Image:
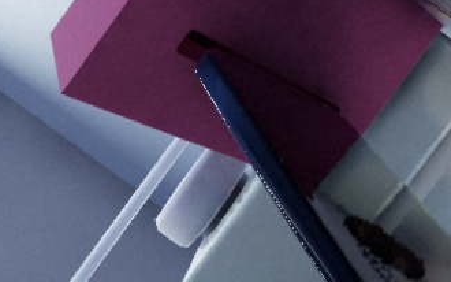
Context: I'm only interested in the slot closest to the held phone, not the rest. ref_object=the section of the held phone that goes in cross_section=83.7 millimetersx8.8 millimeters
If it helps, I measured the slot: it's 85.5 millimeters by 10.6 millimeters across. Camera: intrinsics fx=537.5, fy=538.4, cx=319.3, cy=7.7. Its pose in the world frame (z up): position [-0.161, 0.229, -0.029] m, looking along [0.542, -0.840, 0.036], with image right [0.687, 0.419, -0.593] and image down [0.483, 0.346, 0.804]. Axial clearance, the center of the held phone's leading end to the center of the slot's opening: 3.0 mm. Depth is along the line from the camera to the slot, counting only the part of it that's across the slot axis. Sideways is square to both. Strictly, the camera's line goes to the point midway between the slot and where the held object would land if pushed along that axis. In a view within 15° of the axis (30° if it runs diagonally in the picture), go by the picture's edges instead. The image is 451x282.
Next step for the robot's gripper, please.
Swing the held phone's back end 3° to the near side, pivoting on its leading end. Then slide it straight in.

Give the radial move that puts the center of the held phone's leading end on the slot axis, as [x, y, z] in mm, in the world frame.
[-0.1, 0.0, 0.3]

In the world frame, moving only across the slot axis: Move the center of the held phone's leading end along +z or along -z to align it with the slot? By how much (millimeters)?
+z, 0.3 mm

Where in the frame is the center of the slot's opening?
[268, 83]

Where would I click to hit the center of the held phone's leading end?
[271, 87]

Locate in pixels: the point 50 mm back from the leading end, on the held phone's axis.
[336, 168]

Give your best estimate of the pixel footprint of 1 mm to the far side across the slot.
1.9

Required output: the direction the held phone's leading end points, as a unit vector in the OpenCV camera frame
[-0.50, -0.43, 0.76]

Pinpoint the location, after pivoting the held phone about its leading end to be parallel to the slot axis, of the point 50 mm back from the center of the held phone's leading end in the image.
[333, 164]

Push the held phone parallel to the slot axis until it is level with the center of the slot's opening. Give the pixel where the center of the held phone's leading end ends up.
[268, 83]

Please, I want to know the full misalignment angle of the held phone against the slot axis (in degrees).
3°
